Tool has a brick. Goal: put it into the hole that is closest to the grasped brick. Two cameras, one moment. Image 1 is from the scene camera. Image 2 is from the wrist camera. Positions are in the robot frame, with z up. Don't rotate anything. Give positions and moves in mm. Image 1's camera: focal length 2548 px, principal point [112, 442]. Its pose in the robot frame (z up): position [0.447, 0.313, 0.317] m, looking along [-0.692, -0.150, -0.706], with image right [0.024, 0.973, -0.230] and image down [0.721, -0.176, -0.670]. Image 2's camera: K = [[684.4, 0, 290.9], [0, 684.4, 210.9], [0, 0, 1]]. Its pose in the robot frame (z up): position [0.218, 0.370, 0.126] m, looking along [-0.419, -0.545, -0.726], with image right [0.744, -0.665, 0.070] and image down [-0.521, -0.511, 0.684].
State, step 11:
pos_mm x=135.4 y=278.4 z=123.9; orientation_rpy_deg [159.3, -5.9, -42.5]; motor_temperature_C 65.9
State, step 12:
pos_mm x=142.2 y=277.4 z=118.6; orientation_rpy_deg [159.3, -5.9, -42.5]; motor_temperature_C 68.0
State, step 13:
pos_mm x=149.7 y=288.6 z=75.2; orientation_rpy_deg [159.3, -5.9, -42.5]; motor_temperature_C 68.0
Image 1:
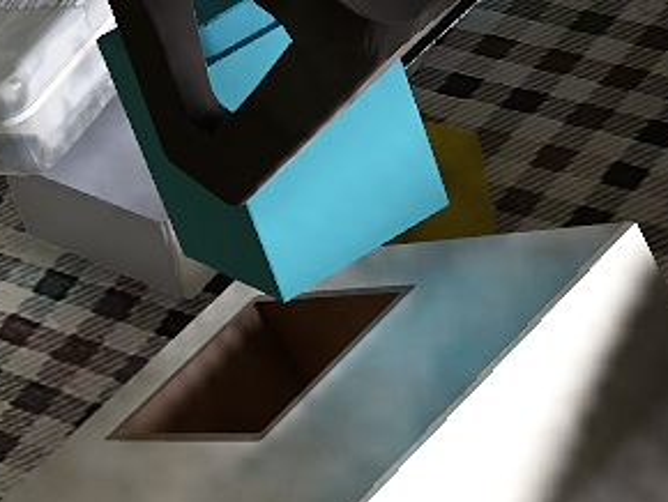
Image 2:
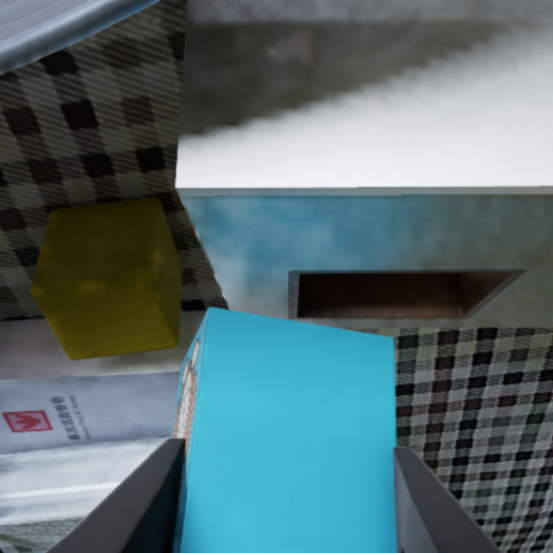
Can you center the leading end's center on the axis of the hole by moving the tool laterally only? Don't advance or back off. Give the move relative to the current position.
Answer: x=15.4 y=-14.5 z=1.2
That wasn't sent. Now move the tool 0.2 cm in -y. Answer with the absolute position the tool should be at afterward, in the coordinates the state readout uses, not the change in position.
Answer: x=149.7 y=286.6 z=75.2
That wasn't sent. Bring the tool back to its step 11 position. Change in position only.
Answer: x=-14.3 y=-10.2 z=48.7
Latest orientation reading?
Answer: [159.3, -5.9, -42.5]
